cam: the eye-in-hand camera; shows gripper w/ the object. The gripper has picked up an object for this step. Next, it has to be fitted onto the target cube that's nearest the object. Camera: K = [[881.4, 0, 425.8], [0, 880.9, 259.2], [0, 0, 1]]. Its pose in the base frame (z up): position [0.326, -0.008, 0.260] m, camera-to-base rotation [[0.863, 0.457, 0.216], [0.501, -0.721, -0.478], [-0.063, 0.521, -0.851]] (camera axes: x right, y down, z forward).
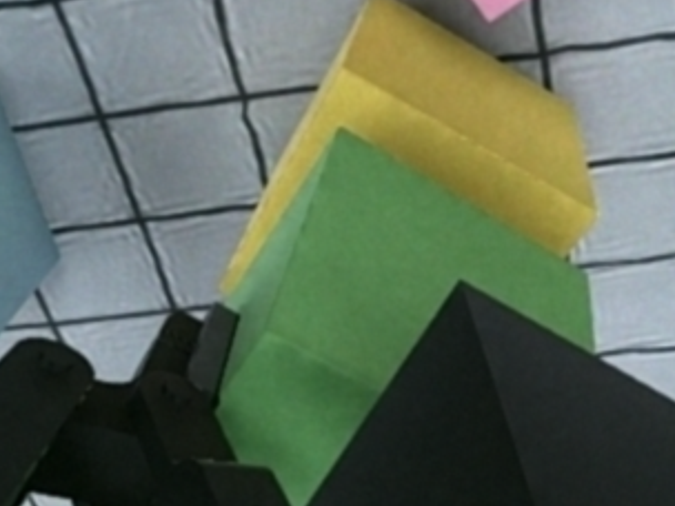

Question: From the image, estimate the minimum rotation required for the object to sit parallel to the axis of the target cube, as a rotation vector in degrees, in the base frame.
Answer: [-4, -1, 0]

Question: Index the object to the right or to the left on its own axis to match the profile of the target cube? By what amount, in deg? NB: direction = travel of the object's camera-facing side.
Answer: 2° left

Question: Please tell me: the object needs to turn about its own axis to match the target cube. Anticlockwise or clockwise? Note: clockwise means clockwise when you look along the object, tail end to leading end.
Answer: Anticlockwise

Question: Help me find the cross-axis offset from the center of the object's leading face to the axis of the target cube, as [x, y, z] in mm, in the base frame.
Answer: [-3.2, 9.7, 0.0]

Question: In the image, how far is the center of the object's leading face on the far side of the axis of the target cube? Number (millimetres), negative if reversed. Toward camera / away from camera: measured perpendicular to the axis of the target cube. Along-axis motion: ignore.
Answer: 10

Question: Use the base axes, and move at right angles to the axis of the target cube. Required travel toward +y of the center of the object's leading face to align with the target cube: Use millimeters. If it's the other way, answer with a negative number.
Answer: 10

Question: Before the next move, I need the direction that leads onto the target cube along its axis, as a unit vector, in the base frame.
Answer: [0.00, 0.00, -1.00]

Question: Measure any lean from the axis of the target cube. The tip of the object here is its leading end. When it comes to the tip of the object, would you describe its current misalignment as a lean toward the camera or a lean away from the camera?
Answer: Toward

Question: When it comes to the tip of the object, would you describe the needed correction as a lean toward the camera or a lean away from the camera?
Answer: Away

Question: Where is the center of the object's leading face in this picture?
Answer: (391, 297)

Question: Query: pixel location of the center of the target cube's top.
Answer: (401, 255)

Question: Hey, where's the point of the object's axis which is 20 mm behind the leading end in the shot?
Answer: (381, 349)

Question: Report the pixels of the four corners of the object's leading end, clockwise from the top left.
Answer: (341, 122), (589, 270), (431, 434), (211, 322)

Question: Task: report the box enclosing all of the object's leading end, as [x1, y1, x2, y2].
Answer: [211, 122, 589, 434]

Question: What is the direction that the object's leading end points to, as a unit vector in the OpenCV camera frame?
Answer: [0.09, -0.58, 0.81]

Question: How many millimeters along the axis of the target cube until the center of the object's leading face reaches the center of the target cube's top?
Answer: 4 mm

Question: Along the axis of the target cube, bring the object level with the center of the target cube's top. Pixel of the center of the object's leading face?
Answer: (393, 288)

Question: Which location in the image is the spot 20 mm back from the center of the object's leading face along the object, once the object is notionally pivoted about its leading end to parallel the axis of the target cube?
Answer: (383, 345)
